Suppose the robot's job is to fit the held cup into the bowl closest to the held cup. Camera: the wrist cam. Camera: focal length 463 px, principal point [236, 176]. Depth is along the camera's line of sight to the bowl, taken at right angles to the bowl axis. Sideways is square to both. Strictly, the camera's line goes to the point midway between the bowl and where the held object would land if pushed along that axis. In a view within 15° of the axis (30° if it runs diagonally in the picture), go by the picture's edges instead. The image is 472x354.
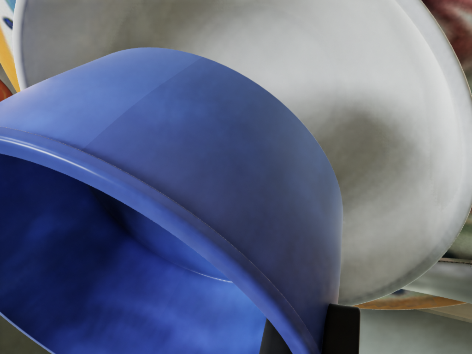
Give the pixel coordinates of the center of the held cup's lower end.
[195, 184]

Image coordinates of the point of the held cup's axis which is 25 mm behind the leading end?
[155, 242]

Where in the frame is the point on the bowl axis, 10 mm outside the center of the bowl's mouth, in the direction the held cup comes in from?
[200, 177]

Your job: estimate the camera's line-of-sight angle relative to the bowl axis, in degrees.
47

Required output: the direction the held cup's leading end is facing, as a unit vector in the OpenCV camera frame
[0.38, -0.64, 0.66]

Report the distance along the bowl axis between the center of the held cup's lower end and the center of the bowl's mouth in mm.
4.9 mm

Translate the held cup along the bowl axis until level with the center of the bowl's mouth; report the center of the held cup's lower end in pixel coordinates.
[202, 174]

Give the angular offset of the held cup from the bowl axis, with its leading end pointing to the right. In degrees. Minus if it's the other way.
-1

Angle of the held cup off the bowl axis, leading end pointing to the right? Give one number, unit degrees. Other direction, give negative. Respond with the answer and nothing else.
-1

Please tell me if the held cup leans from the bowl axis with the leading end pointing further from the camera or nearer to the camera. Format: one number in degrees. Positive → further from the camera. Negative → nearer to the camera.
-1

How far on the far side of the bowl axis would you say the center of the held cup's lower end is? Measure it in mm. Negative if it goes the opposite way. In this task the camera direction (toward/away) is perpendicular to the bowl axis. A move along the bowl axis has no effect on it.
10.4

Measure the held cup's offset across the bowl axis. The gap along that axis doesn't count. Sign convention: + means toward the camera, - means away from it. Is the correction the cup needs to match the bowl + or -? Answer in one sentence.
The correction is +.

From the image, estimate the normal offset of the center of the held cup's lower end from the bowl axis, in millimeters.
10.4
